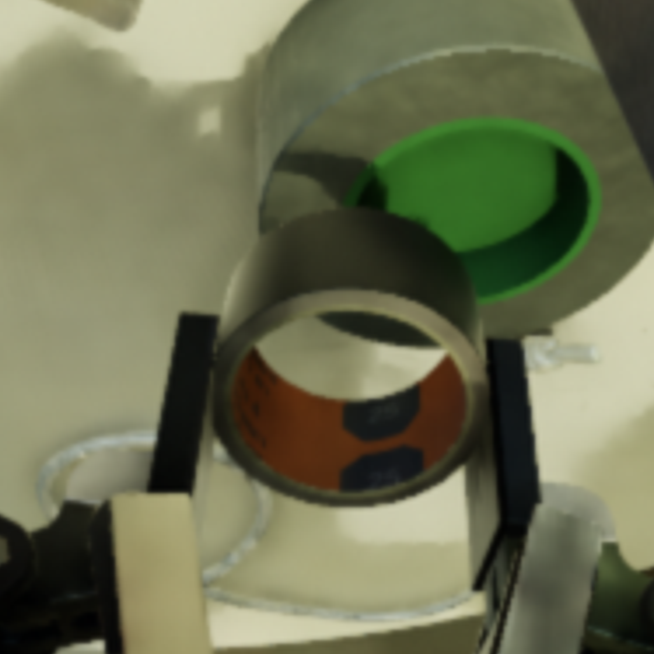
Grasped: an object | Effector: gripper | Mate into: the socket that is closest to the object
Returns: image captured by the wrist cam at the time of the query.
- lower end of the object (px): (351, 318)
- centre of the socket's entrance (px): (472, 221)
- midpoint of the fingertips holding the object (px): (348, 354)
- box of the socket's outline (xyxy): [351, 127, 588, 299]
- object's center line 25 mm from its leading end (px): (349, 407)
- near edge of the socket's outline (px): (462, 129)
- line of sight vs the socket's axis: 46°
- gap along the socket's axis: 30 mm
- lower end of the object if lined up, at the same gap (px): (497, 332)
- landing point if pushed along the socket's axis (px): (340, 204)
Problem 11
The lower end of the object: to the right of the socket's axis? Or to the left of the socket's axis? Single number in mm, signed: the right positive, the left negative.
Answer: -26
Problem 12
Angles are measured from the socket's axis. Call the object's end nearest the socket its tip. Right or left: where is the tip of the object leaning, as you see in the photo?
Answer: right
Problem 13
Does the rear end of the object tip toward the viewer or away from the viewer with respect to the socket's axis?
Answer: toward
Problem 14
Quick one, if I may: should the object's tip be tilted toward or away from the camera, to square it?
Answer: Toward
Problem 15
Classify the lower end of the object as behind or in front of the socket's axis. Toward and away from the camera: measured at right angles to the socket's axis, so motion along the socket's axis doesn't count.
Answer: in front
